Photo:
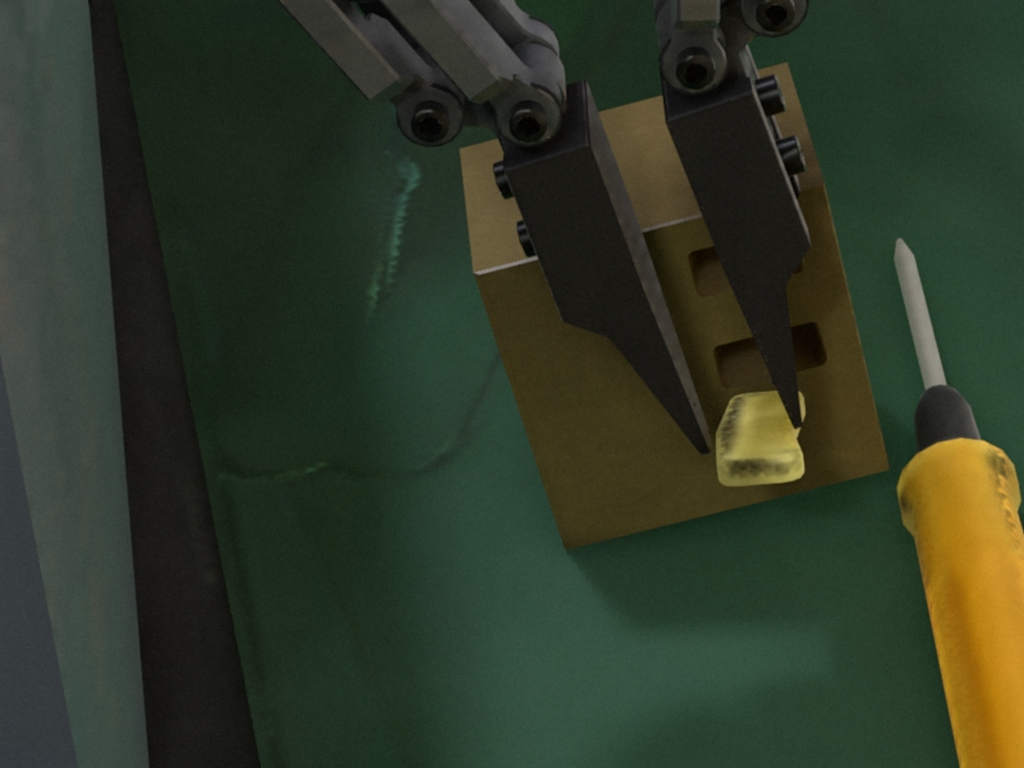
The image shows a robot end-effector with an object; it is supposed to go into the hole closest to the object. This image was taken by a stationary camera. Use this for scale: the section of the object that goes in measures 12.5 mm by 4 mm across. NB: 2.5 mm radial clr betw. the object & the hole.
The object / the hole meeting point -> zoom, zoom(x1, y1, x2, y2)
zoom(544, 150, 1024, 630)
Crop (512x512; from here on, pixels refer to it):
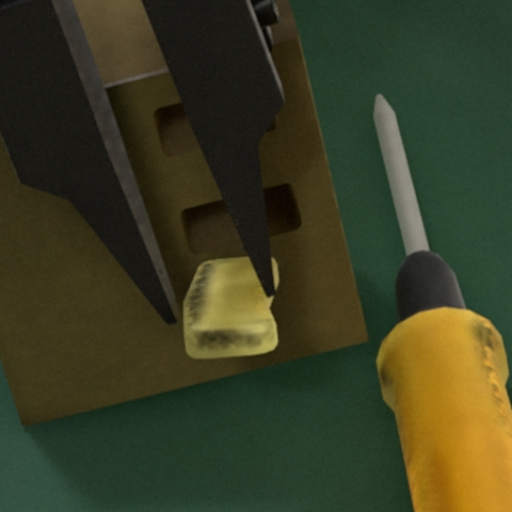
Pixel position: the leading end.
[238, 269]
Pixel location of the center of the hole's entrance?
[241, 219]
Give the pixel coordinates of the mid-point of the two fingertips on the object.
[221, 305]
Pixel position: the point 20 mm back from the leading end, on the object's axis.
[230, 310]
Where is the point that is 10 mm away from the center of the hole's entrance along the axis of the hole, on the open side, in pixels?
[251, 259]
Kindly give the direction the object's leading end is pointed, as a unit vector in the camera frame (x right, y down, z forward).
[0.15, -0.28, 0.95]
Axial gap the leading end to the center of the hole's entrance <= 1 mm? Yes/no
No
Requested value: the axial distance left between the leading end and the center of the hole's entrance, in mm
10.4
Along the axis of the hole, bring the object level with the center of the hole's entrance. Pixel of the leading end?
[227, 227]
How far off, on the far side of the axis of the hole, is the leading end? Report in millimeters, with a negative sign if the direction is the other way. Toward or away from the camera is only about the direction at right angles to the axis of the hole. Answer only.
0.9
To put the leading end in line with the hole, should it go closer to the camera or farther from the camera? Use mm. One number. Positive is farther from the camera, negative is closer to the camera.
-0.9
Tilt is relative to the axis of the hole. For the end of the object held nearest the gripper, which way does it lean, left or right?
left
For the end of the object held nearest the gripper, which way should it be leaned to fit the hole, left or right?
right
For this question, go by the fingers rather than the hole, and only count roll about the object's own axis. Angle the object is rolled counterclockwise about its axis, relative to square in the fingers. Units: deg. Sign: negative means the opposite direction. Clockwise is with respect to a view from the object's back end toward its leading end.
-10.8
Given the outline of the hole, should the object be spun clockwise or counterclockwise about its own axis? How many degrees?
5.6° counterclockwise
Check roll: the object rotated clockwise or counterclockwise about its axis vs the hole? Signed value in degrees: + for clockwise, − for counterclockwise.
5.6
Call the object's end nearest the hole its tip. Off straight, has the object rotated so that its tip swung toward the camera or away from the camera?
Away from the camera
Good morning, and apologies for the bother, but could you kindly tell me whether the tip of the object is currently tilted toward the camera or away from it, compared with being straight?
Away
